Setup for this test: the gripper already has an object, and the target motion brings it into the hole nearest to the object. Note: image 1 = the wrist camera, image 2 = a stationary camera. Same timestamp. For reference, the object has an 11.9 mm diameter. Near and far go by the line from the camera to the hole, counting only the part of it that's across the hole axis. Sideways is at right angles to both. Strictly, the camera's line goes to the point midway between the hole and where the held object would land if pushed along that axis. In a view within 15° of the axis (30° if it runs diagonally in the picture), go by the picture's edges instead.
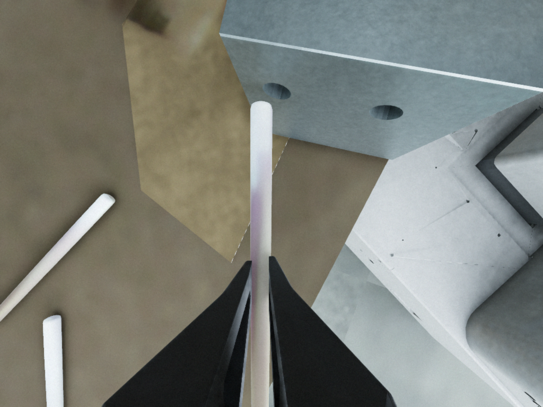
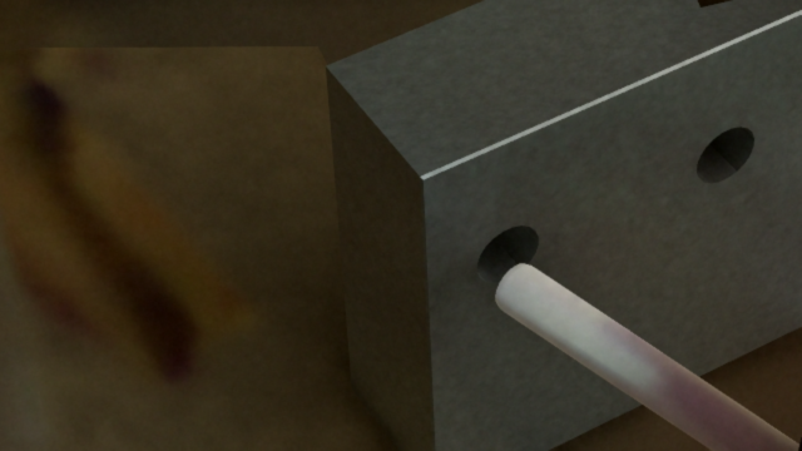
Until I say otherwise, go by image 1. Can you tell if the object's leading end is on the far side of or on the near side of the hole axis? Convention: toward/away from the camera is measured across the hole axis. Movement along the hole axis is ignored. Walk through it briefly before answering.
Image 1: leading end at [261, 105], hole at [276, 91]
Image 2: leading end at [510, 283], hole at [508, 254]
Let g be the gap along the axis, d the offset away from image 1's camera, and s the offset to the right in image 1
s ≈ -6.4 mm
In image 1 it looks 8.4 mm out along the axis: 0.9 g + 0.44 d + 0.01 s = 8.4
In image 2 it looks -3.8 mm across the axis (right is positive): -0.64 d + 0.77 s = -3.8
Solving: g = 10.3 mm, d = -1.8 mm
So: Near side

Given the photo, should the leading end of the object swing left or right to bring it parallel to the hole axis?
Right

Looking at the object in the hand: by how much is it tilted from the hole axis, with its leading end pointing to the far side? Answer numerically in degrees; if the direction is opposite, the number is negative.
+5
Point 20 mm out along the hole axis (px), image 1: [268, 126]
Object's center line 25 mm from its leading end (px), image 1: [261, 150]
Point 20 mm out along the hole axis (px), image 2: [556, 310]
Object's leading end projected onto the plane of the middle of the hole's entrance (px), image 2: [485, 254]
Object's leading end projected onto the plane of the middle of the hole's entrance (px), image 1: [265, 86]
